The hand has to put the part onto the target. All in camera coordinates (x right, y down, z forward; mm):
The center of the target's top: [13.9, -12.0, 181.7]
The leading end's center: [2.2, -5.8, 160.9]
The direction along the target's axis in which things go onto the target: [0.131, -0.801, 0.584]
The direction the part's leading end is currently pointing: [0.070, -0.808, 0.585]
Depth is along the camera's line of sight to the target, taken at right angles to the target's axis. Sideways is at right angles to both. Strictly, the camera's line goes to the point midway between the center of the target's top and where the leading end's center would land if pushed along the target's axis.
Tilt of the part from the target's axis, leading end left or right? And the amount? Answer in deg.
Left, 3.5°
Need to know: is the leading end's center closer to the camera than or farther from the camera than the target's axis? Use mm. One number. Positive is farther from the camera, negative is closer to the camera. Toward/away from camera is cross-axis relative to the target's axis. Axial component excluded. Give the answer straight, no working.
-12.7
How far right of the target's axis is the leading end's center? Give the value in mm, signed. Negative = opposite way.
-9.9
